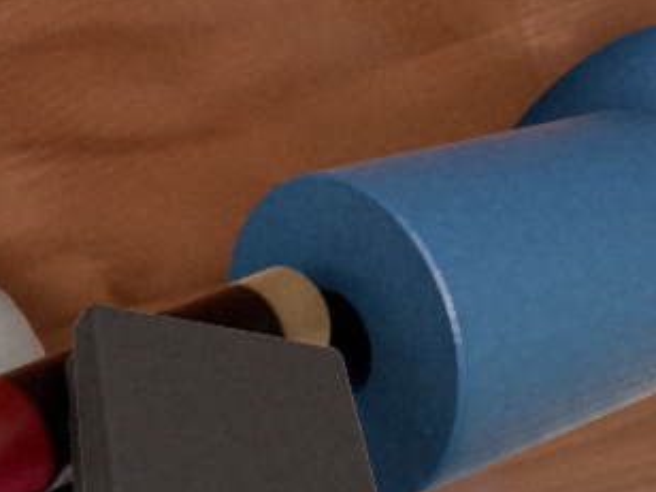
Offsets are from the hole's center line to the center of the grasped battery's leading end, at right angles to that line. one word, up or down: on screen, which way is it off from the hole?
up

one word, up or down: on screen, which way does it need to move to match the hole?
down

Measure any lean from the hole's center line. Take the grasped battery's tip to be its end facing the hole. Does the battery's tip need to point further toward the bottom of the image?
Yes

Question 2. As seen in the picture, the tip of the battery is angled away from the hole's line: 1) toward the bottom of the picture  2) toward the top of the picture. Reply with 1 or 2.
2

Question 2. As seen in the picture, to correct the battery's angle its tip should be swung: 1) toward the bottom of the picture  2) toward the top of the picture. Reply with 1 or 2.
1

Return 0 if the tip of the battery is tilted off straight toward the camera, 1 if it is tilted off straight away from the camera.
1

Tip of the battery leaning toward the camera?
No
